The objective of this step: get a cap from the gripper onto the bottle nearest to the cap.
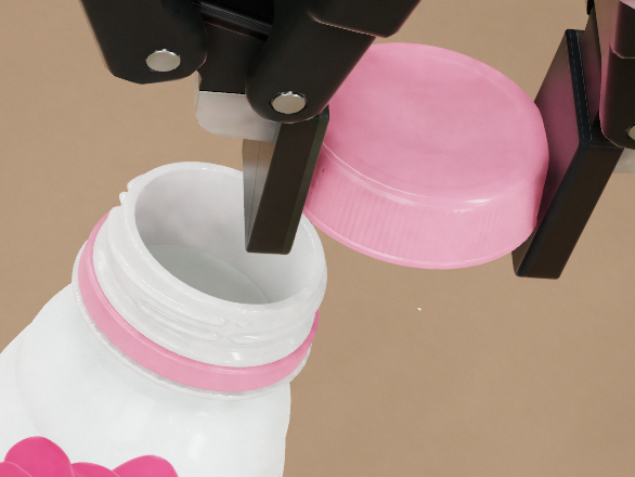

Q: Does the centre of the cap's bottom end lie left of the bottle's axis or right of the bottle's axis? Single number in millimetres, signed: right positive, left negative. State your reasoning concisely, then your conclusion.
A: Leading end at [411, 178], bottle at [226, 234]
Gap along the axis ≈ 26.3 mm
Pushed straight on, it lands at [350, 295]
Its miss has a component of 138.5 px right
Scale that way ≈ 6.21 px/mm
Offset = 138.5 / 6.21 = 22.3 mm
=> 22.3
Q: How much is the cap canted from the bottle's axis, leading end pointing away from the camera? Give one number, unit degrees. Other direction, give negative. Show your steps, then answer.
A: If it were straight, the cap would be seen about 54° from end-on
It's seen about 51° from end-on
Its tail end leans 54 - 51 = 3° towards the camera, so its leading end points away from the camera
=> 3
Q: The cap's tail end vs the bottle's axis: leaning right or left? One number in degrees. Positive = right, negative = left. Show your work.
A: Leading end at [411, 178]
10 mm back along its center line: [424, 128]
If it were straight, that would be at [436, 130]
The difference has a component of 11.7 px left
At about 6.62 px/mm, that's 11.7 / 6.62 = 1.8 mm
Its tail end leans asin(1.8 / 10) = 10° that way, so its leading end points right
=> -10
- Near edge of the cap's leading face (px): [376, 259]
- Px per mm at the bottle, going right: 6.2
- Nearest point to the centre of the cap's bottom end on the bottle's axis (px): [281, 114]
